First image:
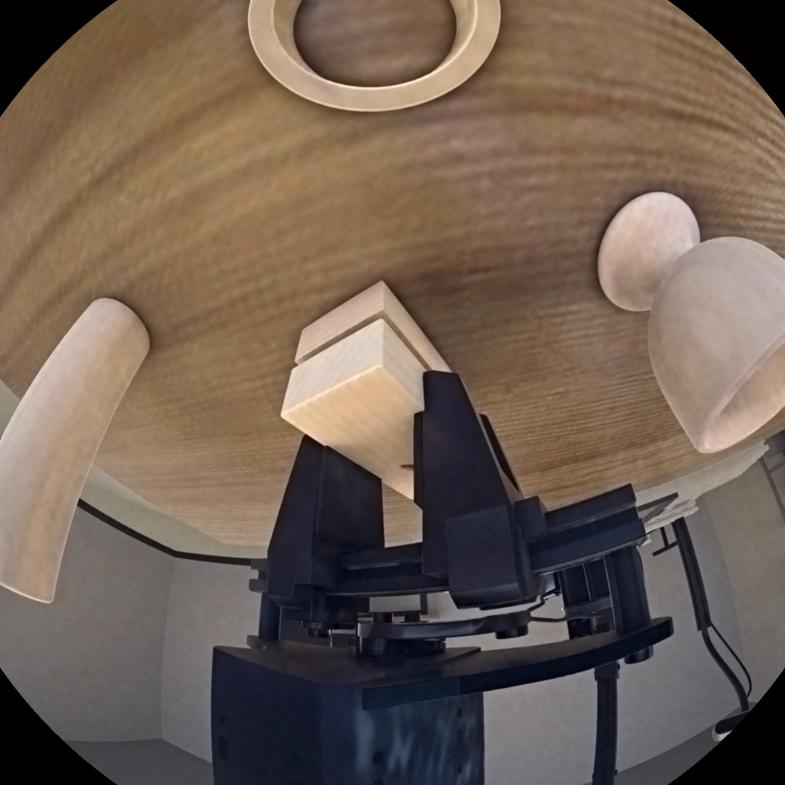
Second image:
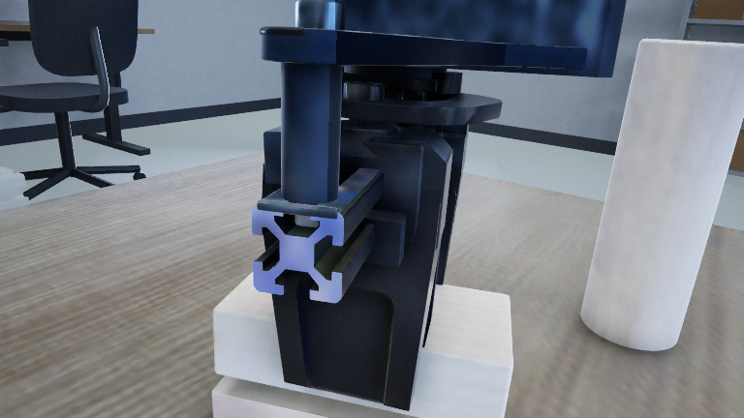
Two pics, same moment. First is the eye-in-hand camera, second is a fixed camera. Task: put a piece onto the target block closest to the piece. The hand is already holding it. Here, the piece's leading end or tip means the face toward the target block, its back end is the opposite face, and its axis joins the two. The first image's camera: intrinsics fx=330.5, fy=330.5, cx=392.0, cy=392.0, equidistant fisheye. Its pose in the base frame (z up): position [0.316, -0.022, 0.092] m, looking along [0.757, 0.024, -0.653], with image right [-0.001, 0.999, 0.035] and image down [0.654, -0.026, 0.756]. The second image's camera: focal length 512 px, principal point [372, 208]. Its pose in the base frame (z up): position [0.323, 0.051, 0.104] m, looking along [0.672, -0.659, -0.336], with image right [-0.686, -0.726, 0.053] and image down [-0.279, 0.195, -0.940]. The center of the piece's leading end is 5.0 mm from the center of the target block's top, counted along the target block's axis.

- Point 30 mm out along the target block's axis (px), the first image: [403, 489]
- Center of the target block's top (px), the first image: [397, 398]
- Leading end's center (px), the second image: [365, 362]
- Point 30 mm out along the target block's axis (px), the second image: [366, 259]
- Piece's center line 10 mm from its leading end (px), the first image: [400, 436]
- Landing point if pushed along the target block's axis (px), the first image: [398, 394]
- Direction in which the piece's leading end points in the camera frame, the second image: [-0.07, 0.95, 0.32]
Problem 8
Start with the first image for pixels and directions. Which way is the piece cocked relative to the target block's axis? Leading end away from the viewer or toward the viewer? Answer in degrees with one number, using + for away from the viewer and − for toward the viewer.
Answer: 0
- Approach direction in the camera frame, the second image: [-0.05, 0.94, 0.34]
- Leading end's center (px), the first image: [399, 407]
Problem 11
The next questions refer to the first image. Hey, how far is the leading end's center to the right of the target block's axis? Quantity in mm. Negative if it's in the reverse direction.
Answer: 0
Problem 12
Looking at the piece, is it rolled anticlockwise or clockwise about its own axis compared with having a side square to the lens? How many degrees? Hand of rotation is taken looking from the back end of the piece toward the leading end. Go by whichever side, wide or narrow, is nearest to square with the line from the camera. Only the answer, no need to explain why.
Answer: 32 degrees anticlockwise
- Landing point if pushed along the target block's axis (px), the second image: [364, 381]
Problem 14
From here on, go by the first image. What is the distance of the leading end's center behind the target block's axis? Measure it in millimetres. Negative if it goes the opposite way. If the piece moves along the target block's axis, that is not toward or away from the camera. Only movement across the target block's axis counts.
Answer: -2
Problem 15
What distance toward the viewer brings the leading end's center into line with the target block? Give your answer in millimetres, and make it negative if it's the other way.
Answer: -2
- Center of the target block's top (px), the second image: [359, 376]
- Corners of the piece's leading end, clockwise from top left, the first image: [291, 368], [381, 315], [482, 437], [410, 461]
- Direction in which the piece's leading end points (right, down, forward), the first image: [-0.01, -0.76, 0.65]
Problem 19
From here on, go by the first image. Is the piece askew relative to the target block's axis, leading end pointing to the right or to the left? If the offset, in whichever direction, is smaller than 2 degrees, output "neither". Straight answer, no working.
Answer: neither
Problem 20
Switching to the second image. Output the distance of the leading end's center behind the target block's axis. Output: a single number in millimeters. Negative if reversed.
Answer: -2
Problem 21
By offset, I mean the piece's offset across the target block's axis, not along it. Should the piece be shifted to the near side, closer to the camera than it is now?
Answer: No
